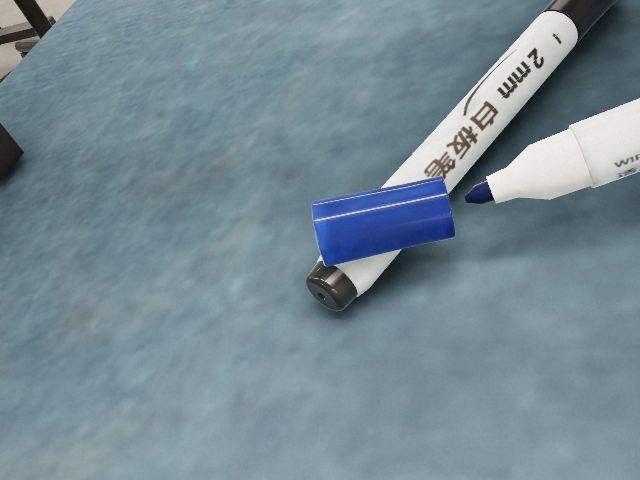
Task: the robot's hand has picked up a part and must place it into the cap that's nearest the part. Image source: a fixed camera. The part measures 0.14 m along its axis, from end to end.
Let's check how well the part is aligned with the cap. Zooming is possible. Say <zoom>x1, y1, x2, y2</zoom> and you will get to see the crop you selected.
<zoom>400, 120, 600, 320</zoom>
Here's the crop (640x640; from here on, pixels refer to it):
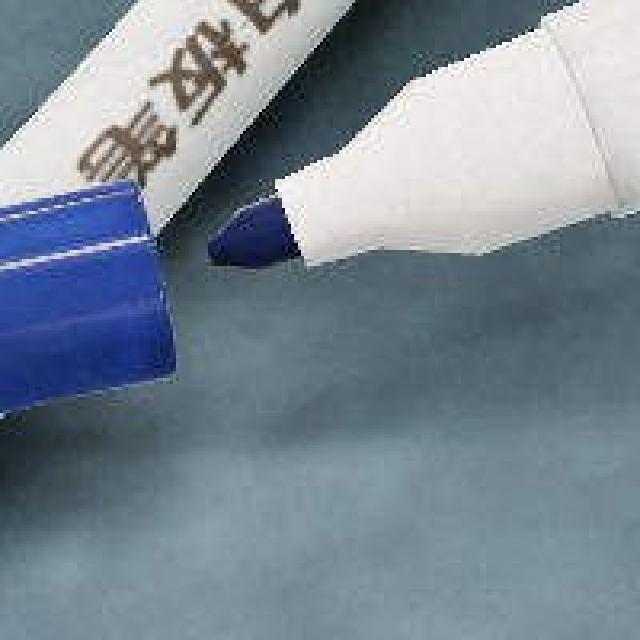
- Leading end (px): (210, 255)
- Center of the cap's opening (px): (155, 277)
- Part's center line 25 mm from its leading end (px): (562, 124)
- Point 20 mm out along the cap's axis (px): (436, 217)
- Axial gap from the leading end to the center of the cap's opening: 4.0 mm
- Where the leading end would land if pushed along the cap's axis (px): (154, 267)
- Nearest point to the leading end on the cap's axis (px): (210, 265)
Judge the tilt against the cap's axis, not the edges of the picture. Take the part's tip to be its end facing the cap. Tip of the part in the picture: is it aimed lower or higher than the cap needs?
lower
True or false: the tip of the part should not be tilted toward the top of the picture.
False
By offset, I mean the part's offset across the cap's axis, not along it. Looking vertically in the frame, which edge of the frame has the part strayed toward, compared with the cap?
The top edge
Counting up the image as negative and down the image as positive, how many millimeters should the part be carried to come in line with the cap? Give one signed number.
+0.7 mm
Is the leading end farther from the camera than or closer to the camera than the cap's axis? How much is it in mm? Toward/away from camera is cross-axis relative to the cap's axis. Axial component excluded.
Unclear from this view: somewhere between 7.0 mm closer and 8.0 mm farther. A closer look or another angle would help.
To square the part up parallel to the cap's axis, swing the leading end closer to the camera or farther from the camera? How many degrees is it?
Closer, 9.1 degrees
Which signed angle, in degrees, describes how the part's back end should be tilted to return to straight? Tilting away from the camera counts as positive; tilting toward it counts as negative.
+9.1°
